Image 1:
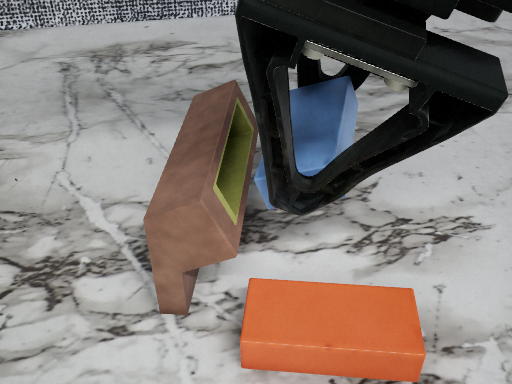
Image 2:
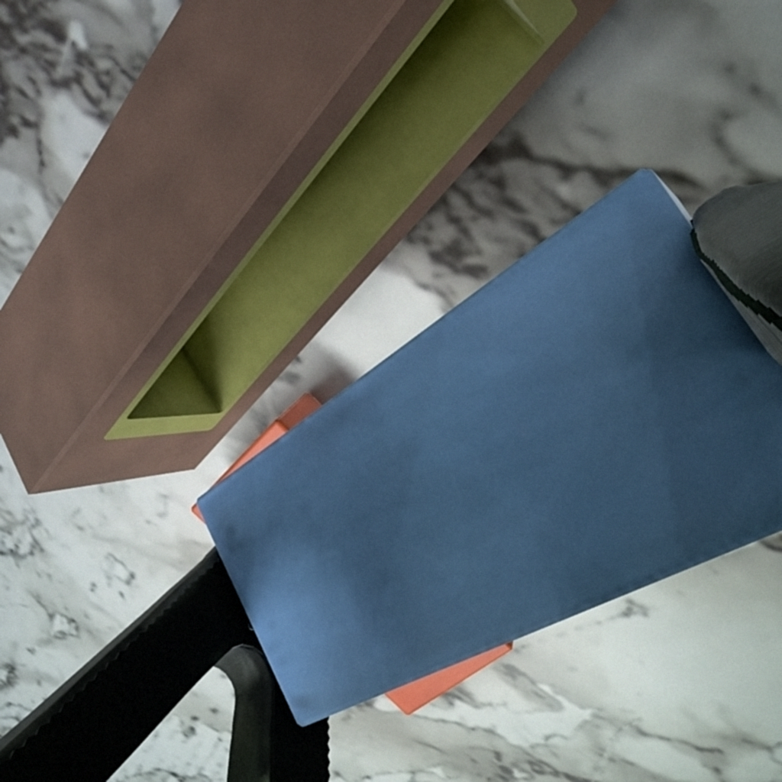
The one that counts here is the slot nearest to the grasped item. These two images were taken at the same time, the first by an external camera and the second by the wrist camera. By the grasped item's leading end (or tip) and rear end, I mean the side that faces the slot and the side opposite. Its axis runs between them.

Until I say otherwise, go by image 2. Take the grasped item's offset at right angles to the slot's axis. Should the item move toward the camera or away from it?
toward
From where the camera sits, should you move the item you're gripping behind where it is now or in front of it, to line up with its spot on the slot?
In front
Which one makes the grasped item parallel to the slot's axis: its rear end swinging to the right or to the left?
Right
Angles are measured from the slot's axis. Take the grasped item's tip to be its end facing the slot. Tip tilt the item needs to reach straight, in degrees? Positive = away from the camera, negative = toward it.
+7°
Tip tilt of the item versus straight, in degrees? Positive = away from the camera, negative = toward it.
-7°
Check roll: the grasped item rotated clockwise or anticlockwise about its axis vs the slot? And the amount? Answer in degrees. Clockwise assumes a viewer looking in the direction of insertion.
Anticlockwise, 1°
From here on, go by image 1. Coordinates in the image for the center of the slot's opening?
(236,154)
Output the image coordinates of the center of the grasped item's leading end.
(276,145)
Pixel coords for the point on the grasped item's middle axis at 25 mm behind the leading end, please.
(338,132)
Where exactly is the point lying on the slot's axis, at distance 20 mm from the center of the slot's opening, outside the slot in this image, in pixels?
(282,138)
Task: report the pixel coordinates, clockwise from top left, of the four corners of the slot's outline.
(237,102), (252,131), (235,217), (215,184)
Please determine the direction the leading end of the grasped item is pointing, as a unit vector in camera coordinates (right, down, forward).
[-0.90, 0.15, 0.41]
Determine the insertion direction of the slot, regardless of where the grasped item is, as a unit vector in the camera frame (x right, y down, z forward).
[-0.90, 0.29, 0.32]
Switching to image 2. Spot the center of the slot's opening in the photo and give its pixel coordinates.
(318,246)
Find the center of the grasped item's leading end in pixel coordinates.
(405,365)
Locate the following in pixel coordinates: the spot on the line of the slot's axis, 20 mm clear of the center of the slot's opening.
(418,384)
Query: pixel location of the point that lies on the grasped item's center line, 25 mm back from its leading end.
(525,579)
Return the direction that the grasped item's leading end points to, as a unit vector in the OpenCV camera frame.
[-0.47, -0.86, 0.20]
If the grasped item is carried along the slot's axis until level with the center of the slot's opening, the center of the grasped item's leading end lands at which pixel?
(324,253)
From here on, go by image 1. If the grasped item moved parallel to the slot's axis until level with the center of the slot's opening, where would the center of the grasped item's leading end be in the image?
(238,158)
